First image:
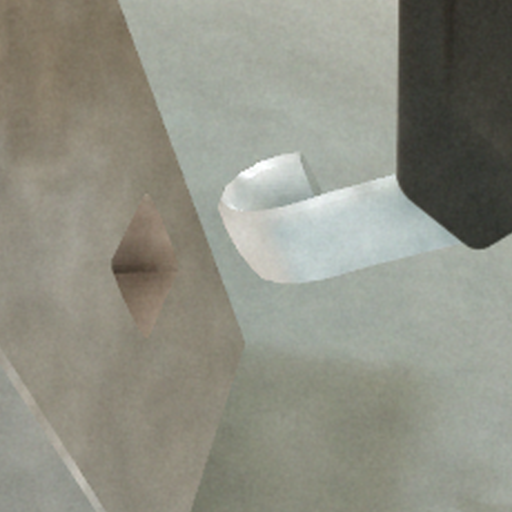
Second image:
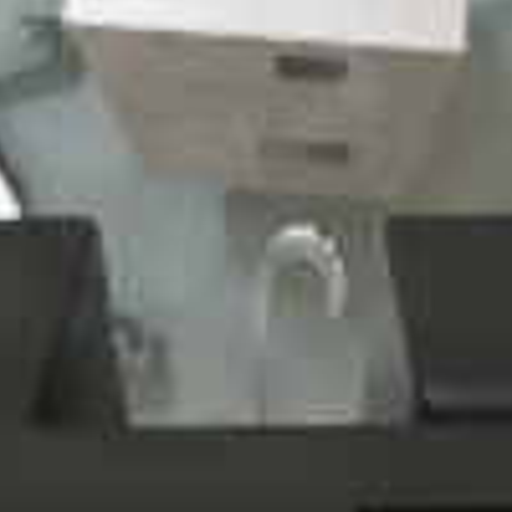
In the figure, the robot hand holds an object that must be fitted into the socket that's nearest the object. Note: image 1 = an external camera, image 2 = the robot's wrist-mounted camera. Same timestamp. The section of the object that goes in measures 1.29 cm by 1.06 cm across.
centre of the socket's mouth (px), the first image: (147, 265)
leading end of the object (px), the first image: (234, 232)
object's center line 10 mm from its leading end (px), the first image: (313, 212)
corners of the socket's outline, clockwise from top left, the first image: (148, 187), (180, 265), (145, 345), (107, 266)
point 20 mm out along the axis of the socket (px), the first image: (303, 260)
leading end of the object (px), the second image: (300, 234)
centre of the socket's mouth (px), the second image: (306, 151)
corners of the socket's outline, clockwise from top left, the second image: (256, 137), (357, 145), (353, 164), (258, 157)
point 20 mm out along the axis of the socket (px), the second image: (296, 294)
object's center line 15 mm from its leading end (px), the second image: (301, 349)
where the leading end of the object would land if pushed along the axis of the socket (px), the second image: (306, 143)
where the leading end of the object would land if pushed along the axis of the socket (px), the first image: (134, 236)
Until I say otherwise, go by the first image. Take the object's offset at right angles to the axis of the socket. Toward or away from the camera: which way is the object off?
Toward the camera
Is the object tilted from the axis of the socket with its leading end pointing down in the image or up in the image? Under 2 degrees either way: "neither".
down
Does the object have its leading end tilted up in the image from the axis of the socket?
no
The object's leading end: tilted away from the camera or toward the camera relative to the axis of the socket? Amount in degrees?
3 degrees away
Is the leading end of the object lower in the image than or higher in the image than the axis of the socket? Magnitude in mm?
3.6 mm higher
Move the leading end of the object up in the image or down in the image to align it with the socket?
down
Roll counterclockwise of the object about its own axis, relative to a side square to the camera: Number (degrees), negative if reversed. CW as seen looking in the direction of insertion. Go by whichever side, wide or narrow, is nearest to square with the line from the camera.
+33
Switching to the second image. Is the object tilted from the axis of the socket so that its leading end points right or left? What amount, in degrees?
5 degrees left
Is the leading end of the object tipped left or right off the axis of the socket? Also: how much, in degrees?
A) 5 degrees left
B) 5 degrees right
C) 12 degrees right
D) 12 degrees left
A
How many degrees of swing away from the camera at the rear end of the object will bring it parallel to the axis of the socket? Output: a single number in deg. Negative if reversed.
+10
